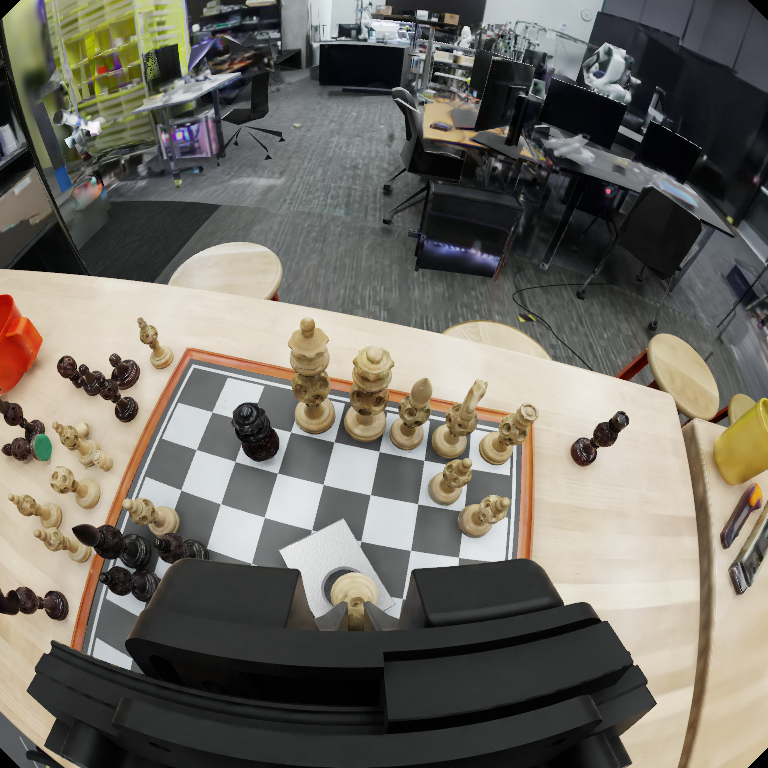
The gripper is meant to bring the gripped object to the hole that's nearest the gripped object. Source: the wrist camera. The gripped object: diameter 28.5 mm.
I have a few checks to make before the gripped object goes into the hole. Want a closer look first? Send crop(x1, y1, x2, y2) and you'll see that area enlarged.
crop(300, 540, 400, 640)
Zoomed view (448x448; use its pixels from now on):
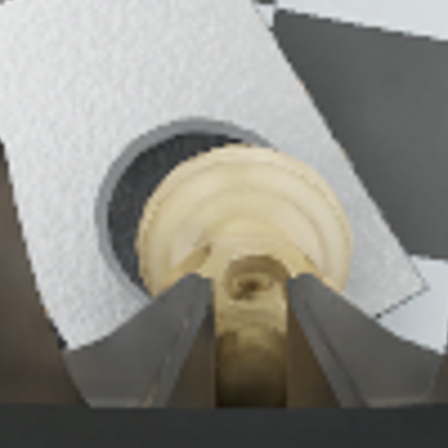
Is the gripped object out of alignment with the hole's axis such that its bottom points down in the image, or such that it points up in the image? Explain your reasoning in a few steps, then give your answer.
Bottom at (244, 246)
50 mm back along its center line: (248, 342)
If it were straight, that would be at (252, 246)
The difference has a component of 96.1 px down in the image
At about 9.12 px/mm, that's 96.1 / 9.12 = 10.5 mm
Its top leans asin(10.5 / 50) = 12° that way, so its bottom points up in the image
Answer: up
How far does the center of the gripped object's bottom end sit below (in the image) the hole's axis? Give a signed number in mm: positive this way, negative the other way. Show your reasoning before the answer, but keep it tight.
Bottom at (244, 246), hole at (200, 220)
Gap along the axis ≈ 15.2 mm
Pushed straight in, it lands at (242, 246)
Its miss has a component of 24.9 px down in the image
Scale that way ≈ 6.71 px/mm
Offset = 24.9 / 6.71 = 3.7 mm
Answer: 3.7
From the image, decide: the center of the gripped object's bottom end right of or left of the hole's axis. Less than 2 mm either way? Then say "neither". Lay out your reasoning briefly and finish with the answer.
Bottom at (244, 246), hole at (200, 220)
Gap along the axis ≈ 15.2 mm
Pushed straight in, it lands at (242, 246)
Its miss has a component of 42.8 px right
Scale that way ≈ 7.08 px/mm
Offset = 42.8 / 7.08 = 6.0 mm
Answer: right
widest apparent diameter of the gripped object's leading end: 214 px
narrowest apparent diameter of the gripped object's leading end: 200 px
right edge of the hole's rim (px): (309, 223)
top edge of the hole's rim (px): (202, 117)
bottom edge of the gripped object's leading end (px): (242, 346)
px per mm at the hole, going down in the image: 6.7
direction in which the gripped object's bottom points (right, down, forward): [-0.09, 0.36, 0.93]
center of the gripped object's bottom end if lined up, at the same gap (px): (199, 218)
